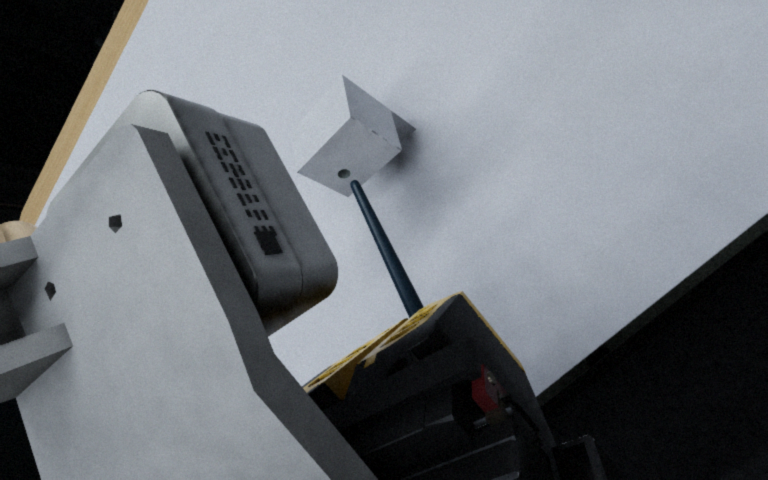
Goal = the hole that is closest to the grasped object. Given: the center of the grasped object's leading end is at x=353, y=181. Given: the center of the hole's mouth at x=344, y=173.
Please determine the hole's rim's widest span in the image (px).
13 px

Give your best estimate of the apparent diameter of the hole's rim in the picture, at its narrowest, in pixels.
9 px

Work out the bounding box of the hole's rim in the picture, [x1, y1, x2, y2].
[337, 169, 350, 178]

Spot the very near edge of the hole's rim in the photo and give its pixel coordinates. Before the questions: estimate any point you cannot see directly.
x=343, y=169

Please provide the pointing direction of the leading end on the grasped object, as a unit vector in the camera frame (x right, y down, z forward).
[-0.41, -0.84, 0.36]

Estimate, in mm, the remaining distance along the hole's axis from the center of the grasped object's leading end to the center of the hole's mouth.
9.2 mm

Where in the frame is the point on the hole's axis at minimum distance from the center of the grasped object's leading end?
x=346, y=187

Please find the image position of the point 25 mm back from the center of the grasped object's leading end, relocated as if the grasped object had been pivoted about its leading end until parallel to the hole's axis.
x=360, y=223

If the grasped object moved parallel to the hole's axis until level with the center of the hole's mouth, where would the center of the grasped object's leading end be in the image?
x=350, y=167

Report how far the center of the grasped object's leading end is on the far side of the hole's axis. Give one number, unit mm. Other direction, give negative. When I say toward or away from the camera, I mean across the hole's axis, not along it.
-3.6

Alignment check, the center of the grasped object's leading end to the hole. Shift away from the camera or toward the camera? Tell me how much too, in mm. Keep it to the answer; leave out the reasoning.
Away, 3.6 mm

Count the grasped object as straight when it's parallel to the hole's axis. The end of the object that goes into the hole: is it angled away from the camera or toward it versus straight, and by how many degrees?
Toward the camera, 12°

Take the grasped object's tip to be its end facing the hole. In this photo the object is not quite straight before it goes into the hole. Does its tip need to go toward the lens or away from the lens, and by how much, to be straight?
Away from the lens, 12°

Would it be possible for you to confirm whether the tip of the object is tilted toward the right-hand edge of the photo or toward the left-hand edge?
It is tilted toward the left-hand edge.

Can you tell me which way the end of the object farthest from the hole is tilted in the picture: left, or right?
Right
